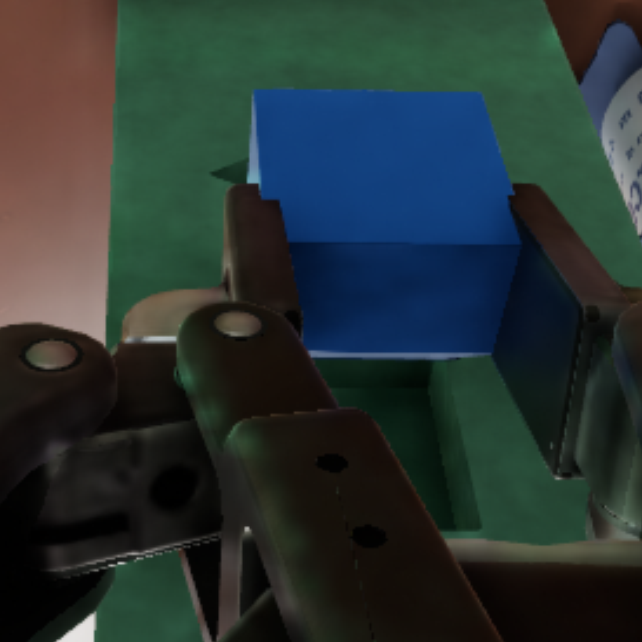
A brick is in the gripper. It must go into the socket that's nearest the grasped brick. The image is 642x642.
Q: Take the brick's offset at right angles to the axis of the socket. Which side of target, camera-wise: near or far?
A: Far.
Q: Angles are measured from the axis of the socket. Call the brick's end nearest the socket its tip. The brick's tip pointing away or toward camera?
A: toward
